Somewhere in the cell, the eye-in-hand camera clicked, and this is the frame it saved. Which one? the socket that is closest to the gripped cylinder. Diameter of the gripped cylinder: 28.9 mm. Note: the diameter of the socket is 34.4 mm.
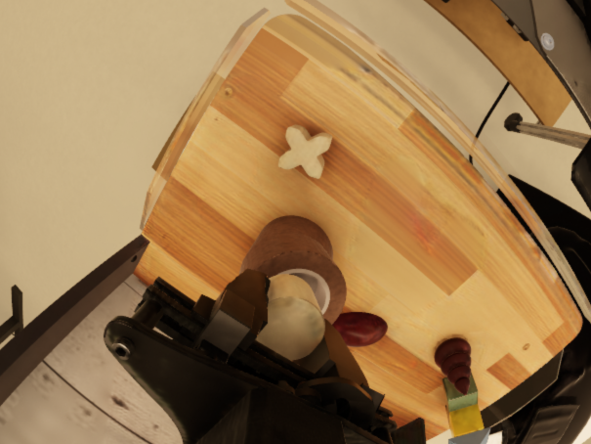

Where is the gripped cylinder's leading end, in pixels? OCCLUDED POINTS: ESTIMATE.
(284, 302)

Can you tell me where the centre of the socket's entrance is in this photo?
(295, 301)

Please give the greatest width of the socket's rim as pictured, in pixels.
63

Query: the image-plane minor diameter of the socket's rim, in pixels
52

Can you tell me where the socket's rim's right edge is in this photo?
(325, 291)

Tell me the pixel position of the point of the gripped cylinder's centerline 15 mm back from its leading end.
(286, 315)

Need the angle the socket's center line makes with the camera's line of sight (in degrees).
33

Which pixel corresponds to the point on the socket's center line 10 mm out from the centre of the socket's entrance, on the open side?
(298, 311)

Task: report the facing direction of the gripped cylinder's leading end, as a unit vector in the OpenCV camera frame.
[-0.07, -0.15, 0.99]

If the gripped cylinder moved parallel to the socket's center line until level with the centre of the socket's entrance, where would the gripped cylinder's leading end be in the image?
(279, 286)

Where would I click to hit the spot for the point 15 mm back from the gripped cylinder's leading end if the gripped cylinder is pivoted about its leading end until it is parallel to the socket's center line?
(289, 320)

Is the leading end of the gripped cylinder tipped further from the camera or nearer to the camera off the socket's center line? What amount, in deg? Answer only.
11° further

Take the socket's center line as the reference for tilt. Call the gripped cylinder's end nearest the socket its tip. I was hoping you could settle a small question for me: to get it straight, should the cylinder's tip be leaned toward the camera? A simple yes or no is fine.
Yes

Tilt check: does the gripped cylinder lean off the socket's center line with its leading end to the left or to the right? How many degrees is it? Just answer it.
3° right

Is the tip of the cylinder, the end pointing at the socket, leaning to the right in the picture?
Yes

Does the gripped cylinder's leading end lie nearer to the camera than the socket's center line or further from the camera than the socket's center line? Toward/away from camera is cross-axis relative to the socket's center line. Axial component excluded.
Nearer
